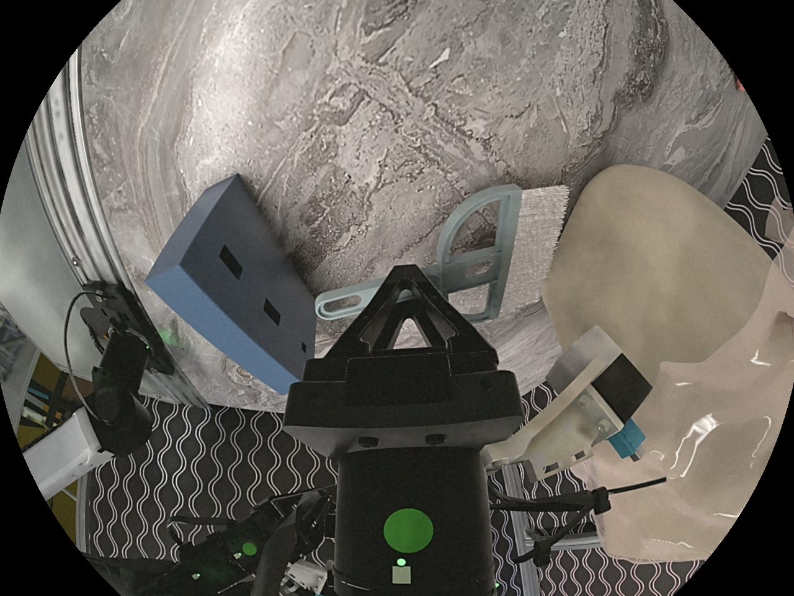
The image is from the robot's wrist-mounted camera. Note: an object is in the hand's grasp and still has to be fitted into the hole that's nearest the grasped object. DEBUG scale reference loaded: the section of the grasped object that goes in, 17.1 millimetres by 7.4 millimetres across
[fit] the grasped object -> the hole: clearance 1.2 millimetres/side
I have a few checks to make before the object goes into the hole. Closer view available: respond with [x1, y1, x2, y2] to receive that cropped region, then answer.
[250, 210, 420, 380]
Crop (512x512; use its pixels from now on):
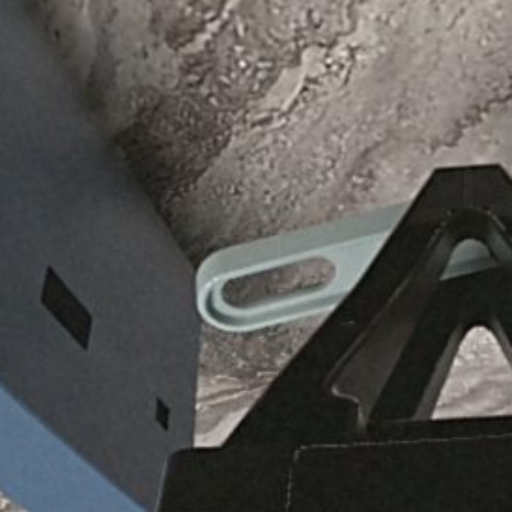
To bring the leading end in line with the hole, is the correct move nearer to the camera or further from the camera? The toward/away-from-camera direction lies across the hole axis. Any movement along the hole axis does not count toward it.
Further
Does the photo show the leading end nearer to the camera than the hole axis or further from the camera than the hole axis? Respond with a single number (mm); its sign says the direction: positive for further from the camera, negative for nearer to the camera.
-4
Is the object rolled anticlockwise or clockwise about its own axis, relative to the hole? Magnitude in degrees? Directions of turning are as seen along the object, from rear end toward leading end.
3.9° clockwise
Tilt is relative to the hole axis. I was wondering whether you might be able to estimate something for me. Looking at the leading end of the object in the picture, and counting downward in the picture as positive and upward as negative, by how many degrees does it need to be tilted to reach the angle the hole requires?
-1.8°
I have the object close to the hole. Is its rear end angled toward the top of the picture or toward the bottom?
Top
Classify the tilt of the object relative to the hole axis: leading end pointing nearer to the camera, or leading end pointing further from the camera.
Nearer
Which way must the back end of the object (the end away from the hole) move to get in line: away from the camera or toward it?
Toward it
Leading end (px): [199, 300]
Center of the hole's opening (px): [67, 309]
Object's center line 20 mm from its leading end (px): [296, 275]
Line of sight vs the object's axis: 76.7°
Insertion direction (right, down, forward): [-0.97, 0.21, 0.08]
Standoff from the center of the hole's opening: 32 mm
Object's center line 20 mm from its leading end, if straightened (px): [294, 279]
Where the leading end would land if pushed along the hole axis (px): [63, 330]
